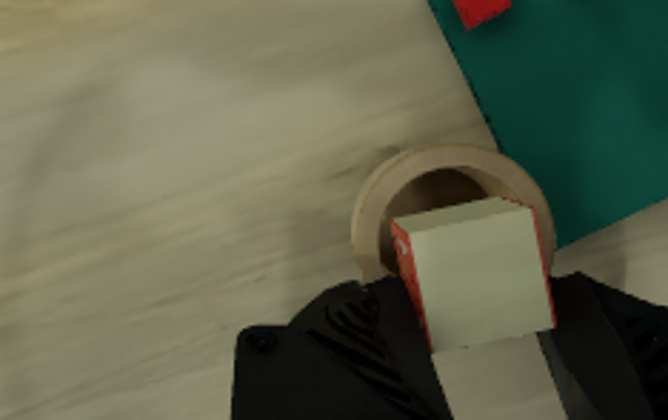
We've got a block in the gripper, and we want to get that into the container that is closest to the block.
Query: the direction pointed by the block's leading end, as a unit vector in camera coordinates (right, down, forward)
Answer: [0.00, -0.09, 1.00]

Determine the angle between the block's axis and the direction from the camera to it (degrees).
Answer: 15°

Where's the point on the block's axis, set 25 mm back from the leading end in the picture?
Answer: (478, 278)

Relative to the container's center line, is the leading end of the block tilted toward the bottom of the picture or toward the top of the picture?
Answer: Up

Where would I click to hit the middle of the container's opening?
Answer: (455, 242)

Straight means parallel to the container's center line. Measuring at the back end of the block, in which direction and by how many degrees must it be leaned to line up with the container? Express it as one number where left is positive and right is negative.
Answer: +4°

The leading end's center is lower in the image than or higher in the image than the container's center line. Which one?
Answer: Lower

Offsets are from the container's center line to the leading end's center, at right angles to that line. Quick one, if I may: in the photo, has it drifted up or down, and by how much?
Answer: Down, 3 mm

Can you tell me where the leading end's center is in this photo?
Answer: (455, 260)

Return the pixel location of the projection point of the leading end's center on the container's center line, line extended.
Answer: (466, 250)

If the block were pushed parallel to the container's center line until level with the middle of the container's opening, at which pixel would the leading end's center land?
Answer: (445, 251)
